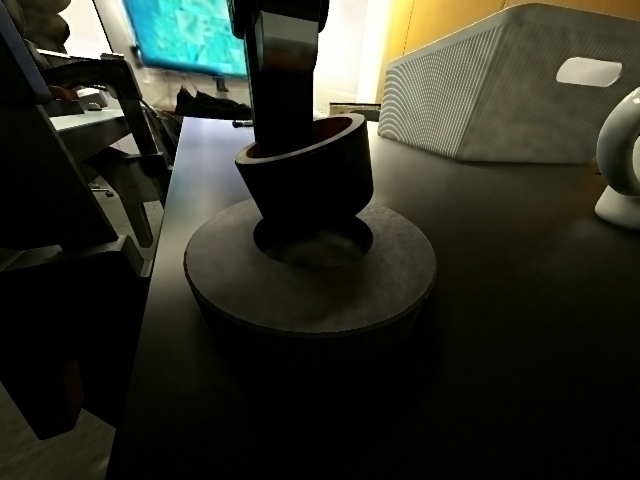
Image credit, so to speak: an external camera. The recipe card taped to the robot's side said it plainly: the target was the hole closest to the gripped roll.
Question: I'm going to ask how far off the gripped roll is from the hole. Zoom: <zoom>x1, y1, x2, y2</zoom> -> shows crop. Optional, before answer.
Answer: <zoom>130, 80, 380, 330</zoom>
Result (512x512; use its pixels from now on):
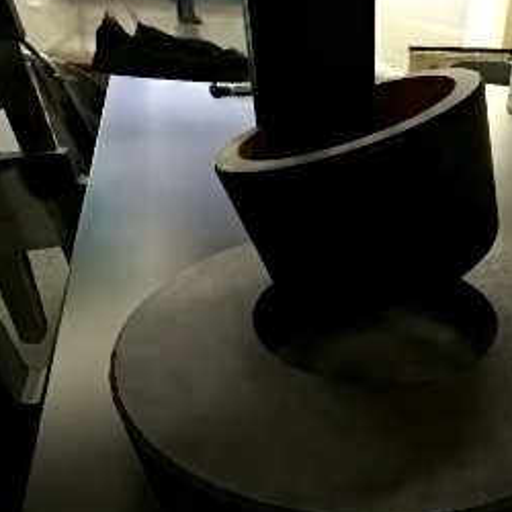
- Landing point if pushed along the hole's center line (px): [380, 283]
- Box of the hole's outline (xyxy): [252, 257, 497, 384]
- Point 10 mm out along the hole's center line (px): [378, 259]

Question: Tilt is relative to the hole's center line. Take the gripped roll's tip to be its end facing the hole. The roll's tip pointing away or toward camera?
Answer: away

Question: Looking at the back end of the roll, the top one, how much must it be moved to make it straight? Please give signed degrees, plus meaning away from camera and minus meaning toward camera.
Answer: +7°
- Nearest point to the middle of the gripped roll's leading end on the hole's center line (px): [378, 263]
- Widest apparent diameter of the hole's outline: 246 px
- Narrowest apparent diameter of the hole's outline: 127 px
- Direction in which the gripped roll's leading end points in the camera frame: [0.26, 0.74, 0.62]
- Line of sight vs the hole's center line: 60 degrees
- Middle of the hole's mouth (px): [376, 305]
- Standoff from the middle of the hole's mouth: 9.3 mm
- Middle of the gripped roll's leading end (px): [382, 243]
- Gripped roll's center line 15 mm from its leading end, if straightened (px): [385, 168]

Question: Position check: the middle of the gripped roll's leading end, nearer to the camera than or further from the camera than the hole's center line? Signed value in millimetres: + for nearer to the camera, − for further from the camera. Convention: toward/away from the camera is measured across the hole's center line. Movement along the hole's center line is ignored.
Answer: -9.9

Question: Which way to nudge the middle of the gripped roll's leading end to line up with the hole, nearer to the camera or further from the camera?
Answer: Nearer

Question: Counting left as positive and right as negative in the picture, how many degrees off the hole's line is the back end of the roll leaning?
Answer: 18°

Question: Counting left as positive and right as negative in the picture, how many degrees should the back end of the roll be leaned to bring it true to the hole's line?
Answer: -18°
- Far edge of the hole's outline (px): [379, 257]
